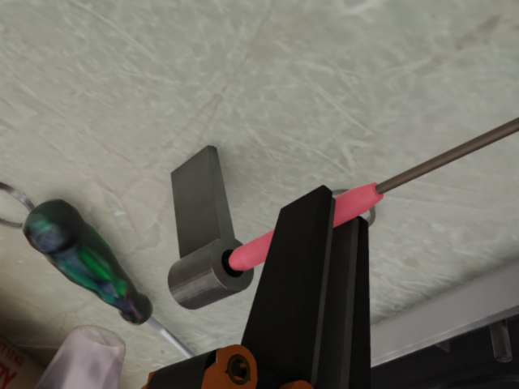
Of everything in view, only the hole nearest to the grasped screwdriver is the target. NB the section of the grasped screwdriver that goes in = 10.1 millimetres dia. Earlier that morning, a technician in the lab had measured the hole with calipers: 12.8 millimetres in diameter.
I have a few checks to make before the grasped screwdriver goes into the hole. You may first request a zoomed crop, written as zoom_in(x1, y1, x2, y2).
zoom_in(180, 230, 280, 330)
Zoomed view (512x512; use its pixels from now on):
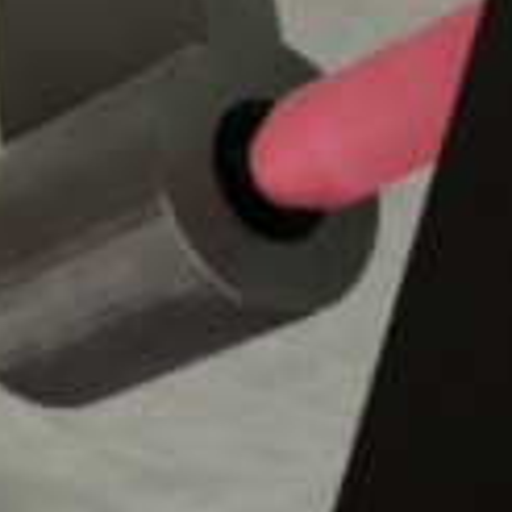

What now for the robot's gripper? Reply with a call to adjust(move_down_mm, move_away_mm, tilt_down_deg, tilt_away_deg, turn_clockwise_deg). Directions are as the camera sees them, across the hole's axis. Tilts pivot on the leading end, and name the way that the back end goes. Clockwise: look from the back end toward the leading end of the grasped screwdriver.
adjust(-0.1, 4.7, 0, 0, 0)

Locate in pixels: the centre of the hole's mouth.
[272, 170]

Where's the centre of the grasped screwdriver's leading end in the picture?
[281, 167]

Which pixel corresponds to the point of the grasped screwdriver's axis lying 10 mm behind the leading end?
[364, 127]

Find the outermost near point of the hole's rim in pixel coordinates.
[221, 194]

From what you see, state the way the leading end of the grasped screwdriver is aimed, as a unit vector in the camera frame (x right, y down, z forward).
[-0.68, 0.40, 0.62]

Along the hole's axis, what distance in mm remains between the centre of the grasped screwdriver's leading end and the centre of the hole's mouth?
6 mm

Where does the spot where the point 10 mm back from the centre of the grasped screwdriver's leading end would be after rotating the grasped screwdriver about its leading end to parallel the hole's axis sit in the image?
[364, 128]

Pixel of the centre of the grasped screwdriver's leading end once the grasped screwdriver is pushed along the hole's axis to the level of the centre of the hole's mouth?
[235, 188]

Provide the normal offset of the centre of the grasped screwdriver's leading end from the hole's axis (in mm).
5

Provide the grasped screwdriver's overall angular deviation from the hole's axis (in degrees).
0
